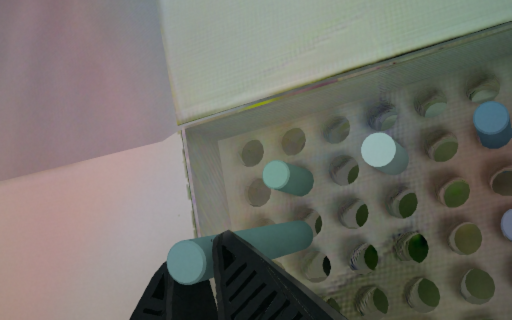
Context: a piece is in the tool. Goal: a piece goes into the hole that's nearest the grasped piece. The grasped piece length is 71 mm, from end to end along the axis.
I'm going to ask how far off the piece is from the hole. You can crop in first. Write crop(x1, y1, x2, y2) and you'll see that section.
crop(240, 200, 340, 300)
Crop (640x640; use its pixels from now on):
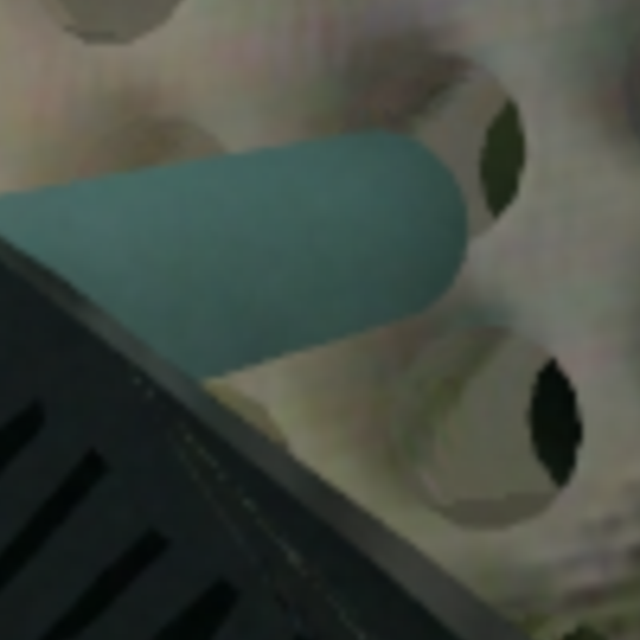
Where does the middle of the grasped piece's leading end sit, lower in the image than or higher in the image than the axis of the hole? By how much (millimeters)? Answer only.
Lower, 3.6 mm
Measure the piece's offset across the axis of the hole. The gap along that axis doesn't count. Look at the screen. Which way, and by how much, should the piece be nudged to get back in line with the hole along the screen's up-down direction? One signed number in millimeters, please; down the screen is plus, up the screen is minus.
-3.6 mm
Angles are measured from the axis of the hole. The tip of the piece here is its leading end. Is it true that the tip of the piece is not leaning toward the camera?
Yes
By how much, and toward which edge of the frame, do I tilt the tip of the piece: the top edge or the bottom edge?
5.0° toward the bottom edge
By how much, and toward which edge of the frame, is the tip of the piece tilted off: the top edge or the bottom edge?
5.0° toward the top edge
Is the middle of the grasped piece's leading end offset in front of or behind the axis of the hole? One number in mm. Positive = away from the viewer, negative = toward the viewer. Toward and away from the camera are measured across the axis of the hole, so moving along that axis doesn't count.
2.0
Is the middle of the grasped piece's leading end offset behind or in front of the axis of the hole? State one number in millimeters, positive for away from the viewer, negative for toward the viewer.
2.0
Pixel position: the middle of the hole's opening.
[431, 149]
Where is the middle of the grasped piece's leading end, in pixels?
[376, 226]
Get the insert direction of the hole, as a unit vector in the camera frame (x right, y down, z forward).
[0.41, 0.14, 0.90]
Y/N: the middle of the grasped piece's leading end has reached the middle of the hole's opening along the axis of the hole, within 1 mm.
Yes
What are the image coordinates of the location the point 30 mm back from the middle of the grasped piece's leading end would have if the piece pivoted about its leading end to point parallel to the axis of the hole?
[103, 205]
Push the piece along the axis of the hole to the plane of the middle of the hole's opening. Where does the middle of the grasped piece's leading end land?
[381, 226]
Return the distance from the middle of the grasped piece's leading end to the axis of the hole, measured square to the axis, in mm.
4.1 mm
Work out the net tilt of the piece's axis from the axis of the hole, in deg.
6.4 degrees
